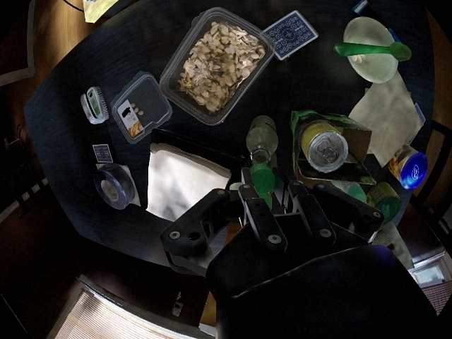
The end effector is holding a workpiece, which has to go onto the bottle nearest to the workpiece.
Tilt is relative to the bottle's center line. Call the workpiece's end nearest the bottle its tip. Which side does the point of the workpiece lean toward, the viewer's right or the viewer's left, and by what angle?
The viewer's left, 13°
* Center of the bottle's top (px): (260, 161)
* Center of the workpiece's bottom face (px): (259, 175)
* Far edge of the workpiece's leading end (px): (258, 187)
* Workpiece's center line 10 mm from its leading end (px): (260, 179)
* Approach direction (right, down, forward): [0.21, -0.47, 0.86]
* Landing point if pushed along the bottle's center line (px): (260, 162)
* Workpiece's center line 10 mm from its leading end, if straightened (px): (258, 180)
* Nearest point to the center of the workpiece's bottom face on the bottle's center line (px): (258, 175)
